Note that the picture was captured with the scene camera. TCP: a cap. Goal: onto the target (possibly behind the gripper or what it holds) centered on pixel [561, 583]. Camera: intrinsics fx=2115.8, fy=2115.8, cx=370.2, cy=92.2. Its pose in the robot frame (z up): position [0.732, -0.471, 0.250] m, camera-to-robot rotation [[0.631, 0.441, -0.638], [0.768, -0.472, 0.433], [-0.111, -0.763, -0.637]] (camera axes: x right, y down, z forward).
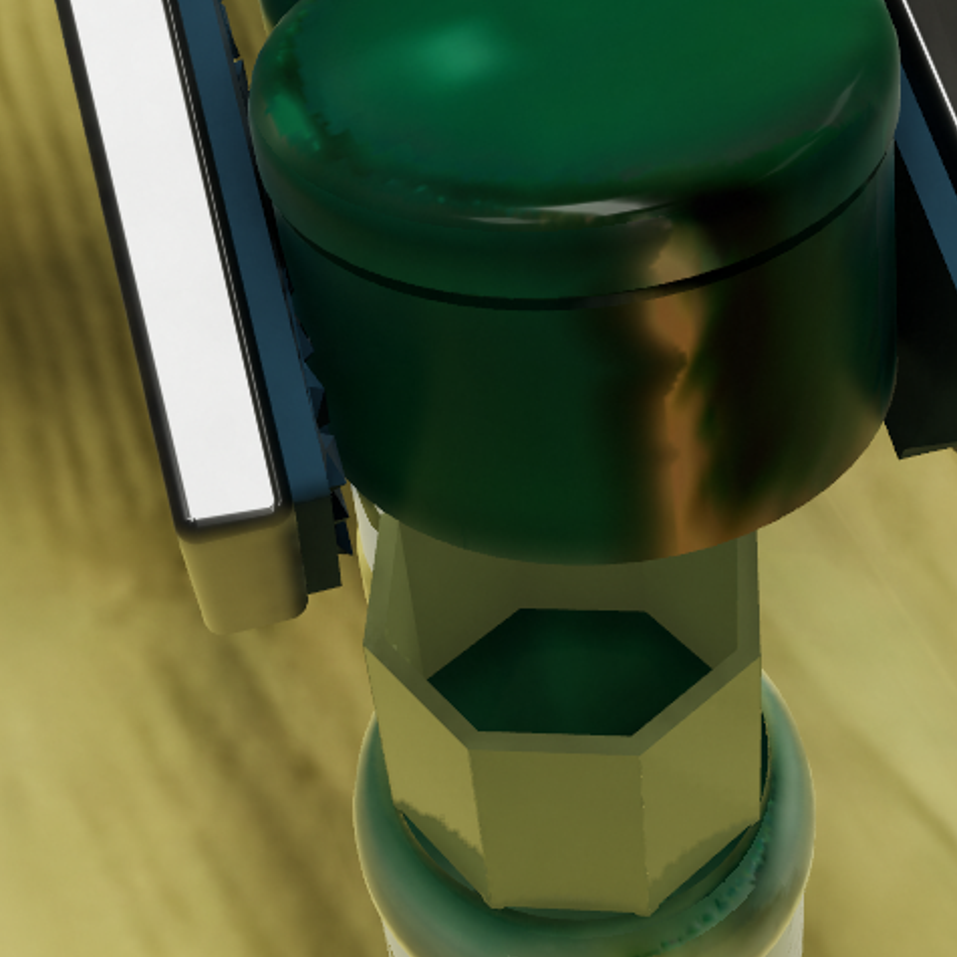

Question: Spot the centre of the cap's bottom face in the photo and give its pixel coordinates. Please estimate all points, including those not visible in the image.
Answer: [600, 365]
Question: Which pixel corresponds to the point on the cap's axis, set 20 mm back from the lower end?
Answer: [568, 79]
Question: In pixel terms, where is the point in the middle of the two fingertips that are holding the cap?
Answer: [647, 469]
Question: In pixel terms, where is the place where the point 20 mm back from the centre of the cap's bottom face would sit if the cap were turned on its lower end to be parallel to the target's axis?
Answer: [584, 110]
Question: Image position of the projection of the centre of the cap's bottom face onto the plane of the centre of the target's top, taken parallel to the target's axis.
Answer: [616, 637]
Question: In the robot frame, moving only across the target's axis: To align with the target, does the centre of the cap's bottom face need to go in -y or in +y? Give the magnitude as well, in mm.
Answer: 0 mm
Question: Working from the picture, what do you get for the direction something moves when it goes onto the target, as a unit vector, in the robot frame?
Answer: [0.00, 0.00, -1.00]
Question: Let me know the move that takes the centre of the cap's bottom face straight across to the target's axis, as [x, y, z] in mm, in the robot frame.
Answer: [-5.8, 0.4, 0.0]
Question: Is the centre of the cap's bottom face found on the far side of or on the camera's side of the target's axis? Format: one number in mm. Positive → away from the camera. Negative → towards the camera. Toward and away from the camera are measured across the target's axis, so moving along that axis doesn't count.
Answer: -5
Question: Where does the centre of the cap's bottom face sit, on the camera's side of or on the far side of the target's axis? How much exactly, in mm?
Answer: camera's side, 5 mm
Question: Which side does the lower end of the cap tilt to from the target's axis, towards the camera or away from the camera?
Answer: towards
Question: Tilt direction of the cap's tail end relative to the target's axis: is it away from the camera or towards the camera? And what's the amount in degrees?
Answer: away, 9 deg
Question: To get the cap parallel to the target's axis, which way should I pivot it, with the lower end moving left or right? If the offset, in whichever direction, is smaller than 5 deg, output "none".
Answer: none
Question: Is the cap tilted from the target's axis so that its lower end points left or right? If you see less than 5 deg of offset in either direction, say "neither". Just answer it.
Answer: neither
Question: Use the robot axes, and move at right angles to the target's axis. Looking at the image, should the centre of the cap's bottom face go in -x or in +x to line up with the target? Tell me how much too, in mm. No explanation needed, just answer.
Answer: -x, 6 mm
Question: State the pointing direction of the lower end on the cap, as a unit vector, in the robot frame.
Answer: [0.14, -0.07, -0.99]
